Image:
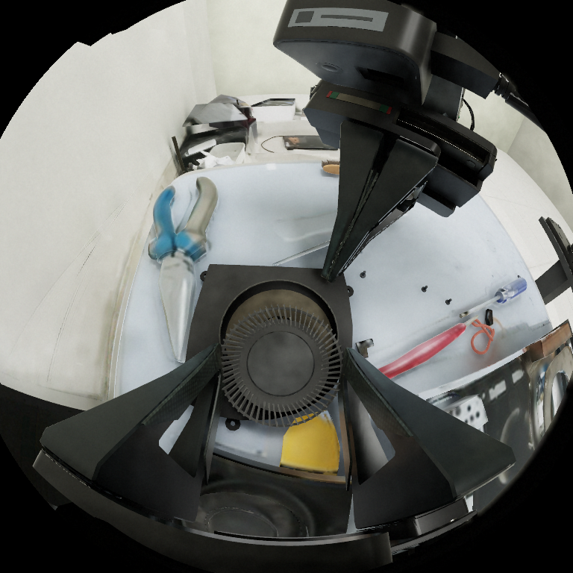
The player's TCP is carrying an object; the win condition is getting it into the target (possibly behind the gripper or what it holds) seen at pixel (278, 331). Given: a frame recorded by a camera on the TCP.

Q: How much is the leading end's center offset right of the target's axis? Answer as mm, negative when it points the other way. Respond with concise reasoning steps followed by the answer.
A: Leading end at (280,364), target at (278,331)
Gap along the axis ≈ 2.7 mm
Pushed straight in, it lands at (280,365)
Its miss has a component of 2.7 px right
Scale that way ≈ 2.03 px/mm
Offset = 2.7 / 2.03 = 1.3 mm
Answer: 1.3
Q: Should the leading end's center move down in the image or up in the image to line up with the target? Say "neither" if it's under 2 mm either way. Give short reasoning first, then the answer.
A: Leading end at (280,364), target at (278,331)
Gap along the axis ≈ 2.7 mm
Pushed straight in, it lands at (280,365)
Its miss has a component of 34.2 px down in the image
Scale that way ≈ 1.94 px/mm
Offset = 34.2 / 1.94 = 17.6 mm
Answer: Up
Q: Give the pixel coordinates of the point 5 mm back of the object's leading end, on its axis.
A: (280,362)
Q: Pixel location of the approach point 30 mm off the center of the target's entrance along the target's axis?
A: (276,306)
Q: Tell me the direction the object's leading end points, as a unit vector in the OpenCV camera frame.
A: [-0.01, 0.50, 0.87]
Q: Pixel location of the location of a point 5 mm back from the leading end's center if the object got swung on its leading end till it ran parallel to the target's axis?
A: (280,362)
